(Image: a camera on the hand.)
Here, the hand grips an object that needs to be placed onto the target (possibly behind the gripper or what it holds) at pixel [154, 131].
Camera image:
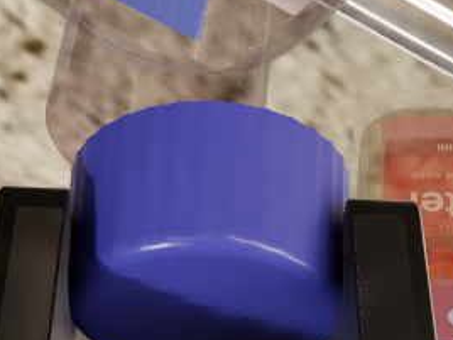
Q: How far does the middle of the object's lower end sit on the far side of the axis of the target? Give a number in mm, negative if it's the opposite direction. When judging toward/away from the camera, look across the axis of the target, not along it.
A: -2.4

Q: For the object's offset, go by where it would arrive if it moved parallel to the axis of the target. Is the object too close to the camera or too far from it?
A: Too close

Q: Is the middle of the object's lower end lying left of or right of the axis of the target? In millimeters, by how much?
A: right, 7.1 mm

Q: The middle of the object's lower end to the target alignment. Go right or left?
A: left

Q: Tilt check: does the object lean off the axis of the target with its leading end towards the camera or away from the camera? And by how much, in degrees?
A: towards, 6°

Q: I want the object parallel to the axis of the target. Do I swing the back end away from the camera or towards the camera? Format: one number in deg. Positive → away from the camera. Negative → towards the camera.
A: -6

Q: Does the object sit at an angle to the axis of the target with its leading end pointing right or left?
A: left

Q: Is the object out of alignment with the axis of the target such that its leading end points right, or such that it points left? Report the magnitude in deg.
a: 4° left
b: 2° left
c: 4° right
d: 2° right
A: a
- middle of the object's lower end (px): x=209, y=185
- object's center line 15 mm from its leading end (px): x=205, y=304
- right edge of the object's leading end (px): x=347, y=196
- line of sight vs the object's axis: 56°
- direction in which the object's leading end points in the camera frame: [0.04, -0.87, 0.49]
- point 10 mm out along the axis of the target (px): x=143, y=197
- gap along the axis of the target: 8.9 mm
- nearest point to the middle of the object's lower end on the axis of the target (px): x=145, y=190
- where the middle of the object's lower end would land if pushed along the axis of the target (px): x=217, y=126
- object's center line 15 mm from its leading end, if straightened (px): x=196, y=295
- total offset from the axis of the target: 7.5 mm
